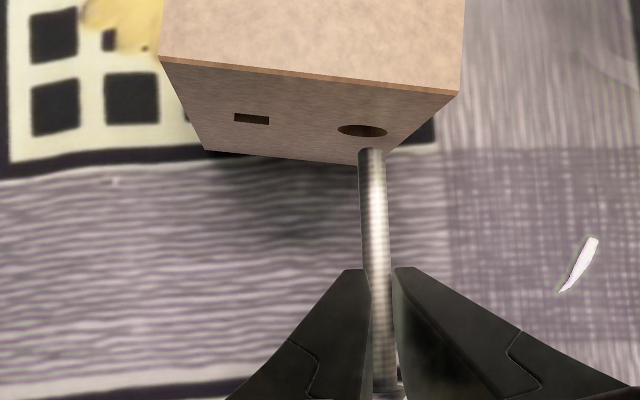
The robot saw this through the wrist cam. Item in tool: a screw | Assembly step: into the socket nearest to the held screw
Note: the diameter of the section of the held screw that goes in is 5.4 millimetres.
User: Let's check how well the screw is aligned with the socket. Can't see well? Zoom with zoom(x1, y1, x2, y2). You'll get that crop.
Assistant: zoom(280, 100, 480, 300)
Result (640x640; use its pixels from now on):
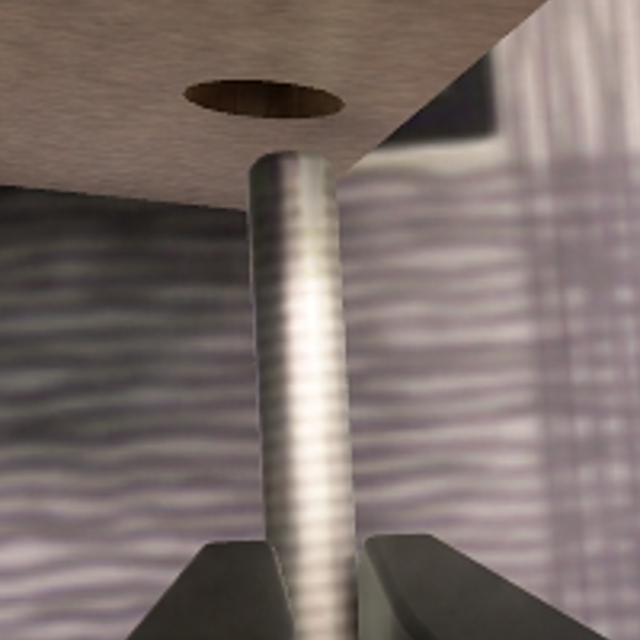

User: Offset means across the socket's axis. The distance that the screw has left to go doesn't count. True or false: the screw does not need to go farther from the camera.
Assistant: True

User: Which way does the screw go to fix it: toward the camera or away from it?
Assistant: Toward the camera, 5.0 mm.

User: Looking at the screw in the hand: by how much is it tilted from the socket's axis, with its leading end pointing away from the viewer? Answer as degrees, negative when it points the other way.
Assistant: 1

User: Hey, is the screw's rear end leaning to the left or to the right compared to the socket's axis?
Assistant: right

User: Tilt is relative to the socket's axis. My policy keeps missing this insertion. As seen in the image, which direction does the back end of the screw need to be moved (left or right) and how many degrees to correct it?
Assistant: Left, 7 degrees
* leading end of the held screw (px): (289, 158)
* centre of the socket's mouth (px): (263, 100)
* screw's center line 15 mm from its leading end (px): (302, 398)
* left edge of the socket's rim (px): (182, 94)
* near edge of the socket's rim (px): (264, 80)
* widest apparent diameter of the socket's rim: 164 px
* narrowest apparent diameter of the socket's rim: 38 px
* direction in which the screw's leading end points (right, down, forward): [-0.04, -0.99, 0.14]
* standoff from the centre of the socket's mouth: 2.4 mm
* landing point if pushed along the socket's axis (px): (292, 121)
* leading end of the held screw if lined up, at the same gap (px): (260, 138)
